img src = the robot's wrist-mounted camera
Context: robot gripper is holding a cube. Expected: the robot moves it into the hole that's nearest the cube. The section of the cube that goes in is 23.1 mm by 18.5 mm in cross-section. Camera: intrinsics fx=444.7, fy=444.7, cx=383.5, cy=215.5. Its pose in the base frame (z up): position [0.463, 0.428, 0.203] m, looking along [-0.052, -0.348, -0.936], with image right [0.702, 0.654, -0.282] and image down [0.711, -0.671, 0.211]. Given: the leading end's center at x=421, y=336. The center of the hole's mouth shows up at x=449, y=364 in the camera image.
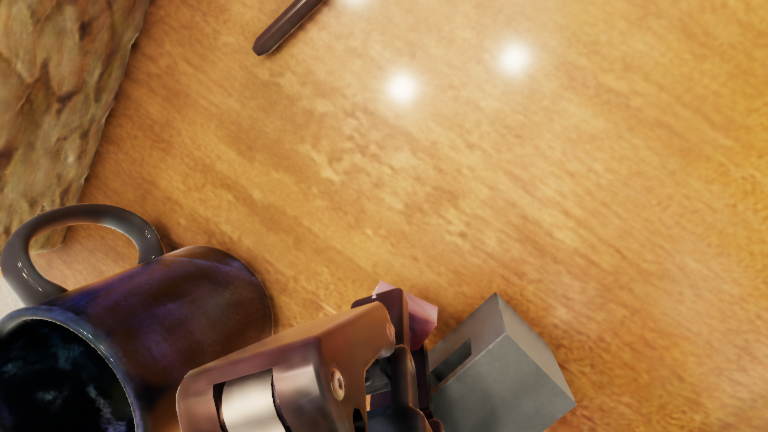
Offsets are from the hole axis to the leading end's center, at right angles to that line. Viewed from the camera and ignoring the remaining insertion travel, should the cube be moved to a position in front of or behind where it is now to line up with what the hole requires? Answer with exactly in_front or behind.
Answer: in_front
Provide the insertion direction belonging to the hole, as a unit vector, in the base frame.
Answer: [1.00, 0.00, 0.00]
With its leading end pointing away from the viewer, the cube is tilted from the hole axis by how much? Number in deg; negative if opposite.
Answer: 0.4
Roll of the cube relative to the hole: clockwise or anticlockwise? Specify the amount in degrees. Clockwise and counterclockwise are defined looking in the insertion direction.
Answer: 2.1° clockwise
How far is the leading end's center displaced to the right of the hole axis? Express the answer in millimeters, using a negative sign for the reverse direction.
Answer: -0.2
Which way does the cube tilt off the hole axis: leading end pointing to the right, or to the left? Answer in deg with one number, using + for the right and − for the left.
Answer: 12.7
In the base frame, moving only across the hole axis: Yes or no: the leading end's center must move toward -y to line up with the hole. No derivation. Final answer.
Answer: no
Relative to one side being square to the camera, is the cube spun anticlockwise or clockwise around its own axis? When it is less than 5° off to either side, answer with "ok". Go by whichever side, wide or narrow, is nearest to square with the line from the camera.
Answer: clockwise
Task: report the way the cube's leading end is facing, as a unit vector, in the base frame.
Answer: [0.98, 0.19, -0.11]
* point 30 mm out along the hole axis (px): x=397, y=310
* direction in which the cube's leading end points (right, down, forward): [0.84, 0.54, -0.02]
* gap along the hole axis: 14.9 mm
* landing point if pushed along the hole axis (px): x=447, y=363
